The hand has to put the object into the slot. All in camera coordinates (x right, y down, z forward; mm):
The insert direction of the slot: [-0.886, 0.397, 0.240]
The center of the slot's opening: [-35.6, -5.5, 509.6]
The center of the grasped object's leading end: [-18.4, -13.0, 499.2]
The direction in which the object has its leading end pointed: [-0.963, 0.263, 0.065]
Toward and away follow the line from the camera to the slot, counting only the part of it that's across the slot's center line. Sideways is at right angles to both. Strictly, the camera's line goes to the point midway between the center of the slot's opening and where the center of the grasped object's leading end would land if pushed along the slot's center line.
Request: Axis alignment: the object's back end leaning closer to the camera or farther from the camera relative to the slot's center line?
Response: Farther
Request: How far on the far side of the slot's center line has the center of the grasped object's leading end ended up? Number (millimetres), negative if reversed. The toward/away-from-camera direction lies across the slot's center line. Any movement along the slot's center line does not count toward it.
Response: -6
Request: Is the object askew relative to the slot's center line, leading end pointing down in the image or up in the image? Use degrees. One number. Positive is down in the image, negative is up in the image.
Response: -9.2
